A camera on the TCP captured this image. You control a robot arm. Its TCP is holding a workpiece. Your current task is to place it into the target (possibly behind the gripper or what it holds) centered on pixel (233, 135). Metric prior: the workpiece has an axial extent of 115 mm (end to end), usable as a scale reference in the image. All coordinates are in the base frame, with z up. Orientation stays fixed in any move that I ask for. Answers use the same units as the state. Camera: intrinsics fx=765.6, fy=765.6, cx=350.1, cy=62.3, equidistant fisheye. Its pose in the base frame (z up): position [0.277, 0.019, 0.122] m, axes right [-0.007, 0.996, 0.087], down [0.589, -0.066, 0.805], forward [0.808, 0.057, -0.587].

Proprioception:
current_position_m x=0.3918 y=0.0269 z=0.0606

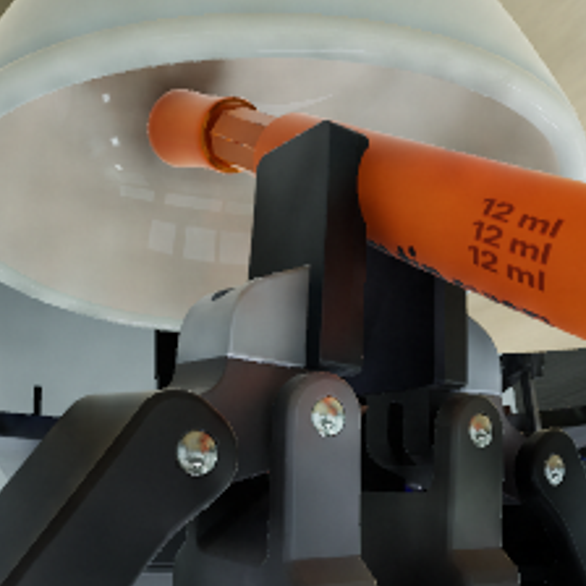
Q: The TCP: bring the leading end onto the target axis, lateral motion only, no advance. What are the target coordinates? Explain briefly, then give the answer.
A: Now at x=0.3918 y=0.0269 z=0.0606
Move by x=-0.0001 y=0.0000 z=-0.0002
x: 0.3918 - 0.0001 = 0.3917
y: 0.0269 + 0.0000 = 0.0269
z: 0.0606 - 0.0002 = 0.0604
=> x=0.3917 y=0.0269 z=0.0604
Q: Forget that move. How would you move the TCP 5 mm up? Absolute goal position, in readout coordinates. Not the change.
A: x=0.3918 y=0.0269 z=0.0656
